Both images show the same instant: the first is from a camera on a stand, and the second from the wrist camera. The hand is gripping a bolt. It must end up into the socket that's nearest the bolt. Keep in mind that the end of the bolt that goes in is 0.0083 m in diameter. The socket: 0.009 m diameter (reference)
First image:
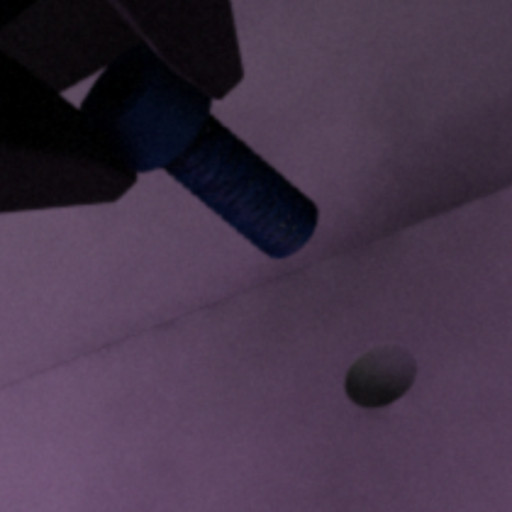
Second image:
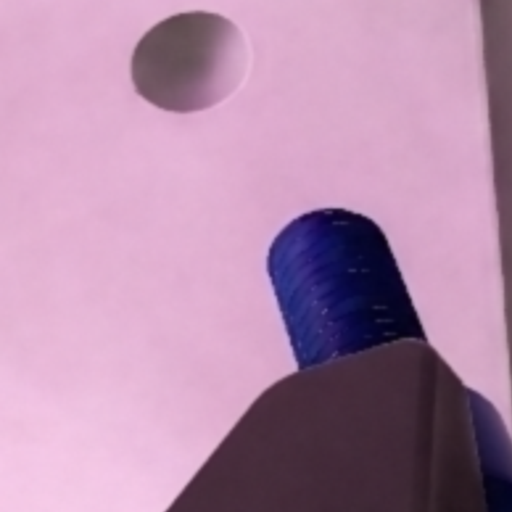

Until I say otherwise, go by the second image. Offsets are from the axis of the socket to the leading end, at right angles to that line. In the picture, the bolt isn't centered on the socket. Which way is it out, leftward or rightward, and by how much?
Rightward, 4.4 mm
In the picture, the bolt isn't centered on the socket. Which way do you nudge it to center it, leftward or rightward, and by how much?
Leftward, 4.4 mm
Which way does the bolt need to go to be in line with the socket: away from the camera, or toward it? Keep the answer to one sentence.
It needs to go toward the camera.
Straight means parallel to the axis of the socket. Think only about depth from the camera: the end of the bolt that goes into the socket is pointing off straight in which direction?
Away from the camera
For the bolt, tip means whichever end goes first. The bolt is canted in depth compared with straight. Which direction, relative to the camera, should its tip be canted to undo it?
Toward the camera
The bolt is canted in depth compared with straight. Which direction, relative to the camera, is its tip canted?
Away from the camera
